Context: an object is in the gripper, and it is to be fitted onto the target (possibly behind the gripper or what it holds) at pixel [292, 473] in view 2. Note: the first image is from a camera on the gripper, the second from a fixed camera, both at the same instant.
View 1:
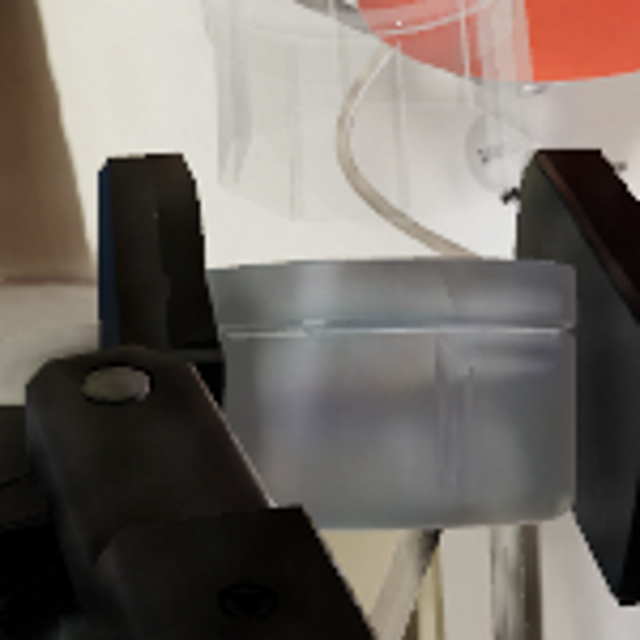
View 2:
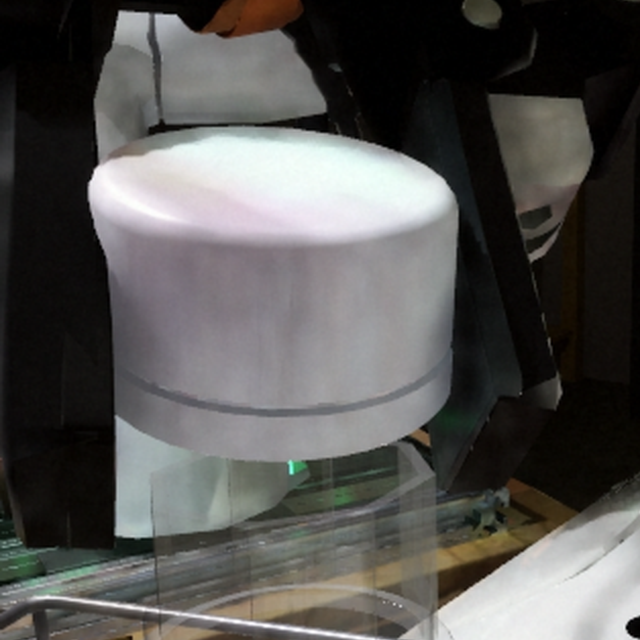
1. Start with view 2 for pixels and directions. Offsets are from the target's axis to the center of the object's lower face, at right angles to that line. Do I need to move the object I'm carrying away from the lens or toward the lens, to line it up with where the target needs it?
I need to move it toward the lens.

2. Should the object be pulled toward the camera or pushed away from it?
pulled

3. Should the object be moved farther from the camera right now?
No

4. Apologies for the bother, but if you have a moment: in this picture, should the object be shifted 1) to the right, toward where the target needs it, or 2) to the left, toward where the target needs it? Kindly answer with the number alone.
1

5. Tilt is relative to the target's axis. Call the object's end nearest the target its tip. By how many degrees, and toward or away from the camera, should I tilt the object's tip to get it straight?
15 degrees, toward the camera.

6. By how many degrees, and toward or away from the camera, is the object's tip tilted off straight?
15 degrees, away from the camera.

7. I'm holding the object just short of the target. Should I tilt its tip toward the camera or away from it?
Toward the camera.

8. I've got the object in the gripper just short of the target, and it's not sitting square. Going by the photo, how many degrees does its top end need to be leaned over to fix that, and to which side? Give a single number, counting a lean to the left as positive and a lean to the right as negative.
3°

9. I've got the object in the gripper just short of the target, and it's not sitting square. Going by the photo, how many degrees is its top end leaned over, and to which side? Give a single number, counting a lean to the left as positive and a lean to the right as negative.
-3°

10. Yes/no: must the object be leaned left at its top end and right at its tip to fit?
yes
